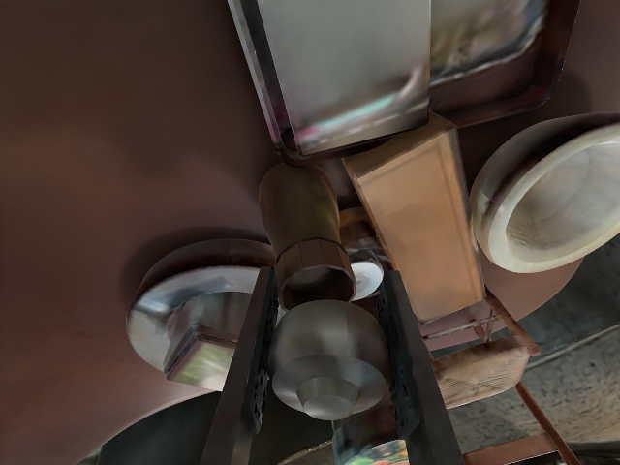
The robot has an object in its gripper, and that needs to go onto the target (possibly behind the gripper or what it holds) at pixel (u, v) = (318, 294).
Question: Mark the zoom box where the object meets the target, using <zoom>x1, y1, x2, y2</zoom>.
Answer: <zoom>170, 150, 450, 430</zoom>
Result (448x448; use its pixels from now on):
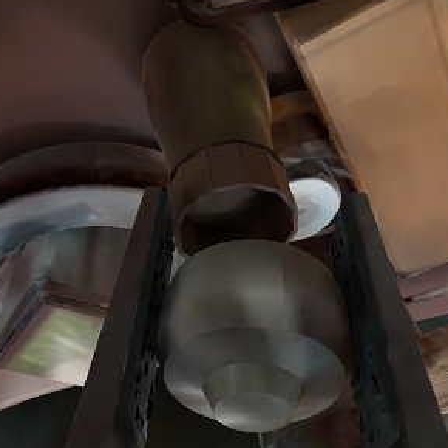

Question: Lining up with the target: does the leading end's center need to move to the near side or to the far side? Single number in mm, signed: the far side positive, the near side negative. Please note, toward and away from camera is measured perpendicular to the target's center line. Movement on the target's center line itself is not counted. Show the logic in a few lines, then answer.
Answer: Leading end at [253, 298], target at [236, 230]
Gap along the axis ≈ 24.1 mm
Pushed straight on, it lands at [236, 224]
Its miss has a component of 6.8 px to the near side
Scale that way ≈ 2.37 px/mm
Offset = 6.8 / 2.37 = 2.9 mm
Answer: 2.9

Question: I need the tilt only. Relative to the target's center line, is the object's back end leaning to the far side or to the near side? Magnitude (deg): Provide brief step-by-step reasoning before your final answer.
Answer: Leading end at [253, 298]
20 mm back along its center line: [253, 381]
If it were straight, that would be at [272, 383]
The difference has a component of 3.7 px to the near side
At about 2.27 px/mm, that's 3.7 / 2.27 = 1.6 mm
Its back end leans asin(1.6 / 20) = 5° that way, so its leading end points to the far side
Answer: 5 degrees to the near side

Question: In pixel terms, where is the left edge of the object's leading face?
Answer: [170, 304]

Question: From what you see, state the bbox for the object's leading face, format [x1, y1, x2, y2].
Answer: [168, 238, 339, 348]

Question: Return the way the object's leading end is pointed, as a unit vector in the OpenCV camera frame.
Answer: [0.05, -0.55, 0.83]

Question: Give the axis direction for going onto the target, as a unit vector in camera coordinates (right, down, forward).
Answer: [-0.15, -0.59, 0.79]

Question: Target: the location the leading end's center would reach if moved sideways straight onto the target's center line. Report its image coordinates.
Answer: [253, 305]
